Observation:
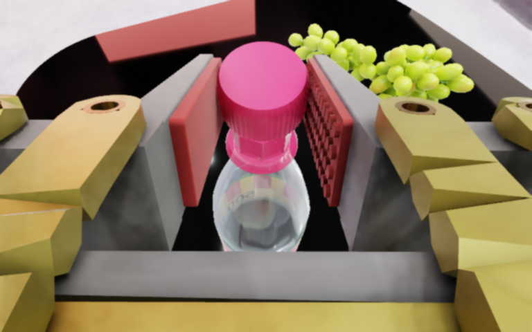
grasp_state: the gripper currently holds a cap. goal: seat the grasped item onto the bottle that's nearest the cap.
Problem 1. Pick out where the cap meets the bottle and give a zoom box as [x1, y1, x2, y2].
[170, 60, 340, 230]
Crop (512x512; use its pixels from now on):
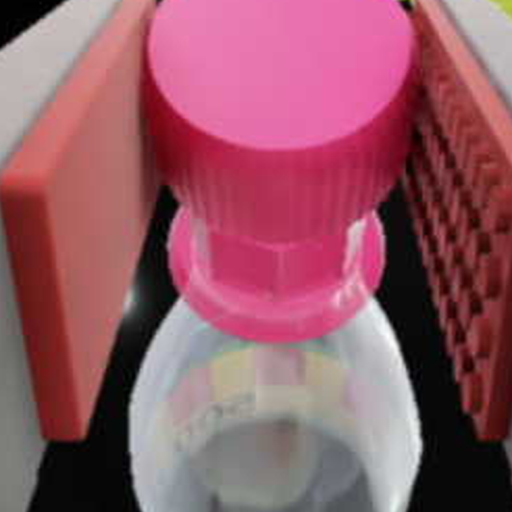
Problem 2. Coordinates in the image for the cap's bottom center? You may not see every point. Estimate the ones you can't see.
(280, 133)
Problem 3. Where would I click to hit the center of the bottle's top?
(277, 173)
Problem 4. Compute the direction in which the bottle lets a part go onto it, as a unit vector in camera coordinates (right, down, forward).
[-0.02, 0.51, 0.86]
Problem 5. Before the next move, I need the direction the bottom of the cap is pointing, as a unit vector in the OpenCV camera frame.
[0.00, 0.41, 0.91]
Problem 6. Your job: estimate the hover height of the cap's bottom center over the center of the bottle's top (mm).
10 mm
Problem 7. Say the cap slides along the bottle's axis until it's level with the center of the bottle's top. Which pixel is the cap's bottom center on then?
(279, 187)
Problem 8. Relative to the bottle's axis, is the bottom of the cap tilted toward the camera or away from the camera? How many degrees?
Away, 6 degrees
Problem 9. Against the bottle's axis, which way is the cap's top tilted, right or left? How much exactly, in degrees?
Left, 1 degree
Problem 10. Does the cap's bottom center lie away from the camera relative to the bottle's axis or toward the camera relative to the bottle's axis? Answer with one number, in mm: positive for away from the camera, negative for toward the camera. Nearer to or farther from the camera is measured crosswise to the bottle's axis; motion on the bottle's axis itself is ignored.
-2
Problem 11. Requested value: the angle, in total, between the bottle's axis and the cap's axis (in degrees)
6 degrees
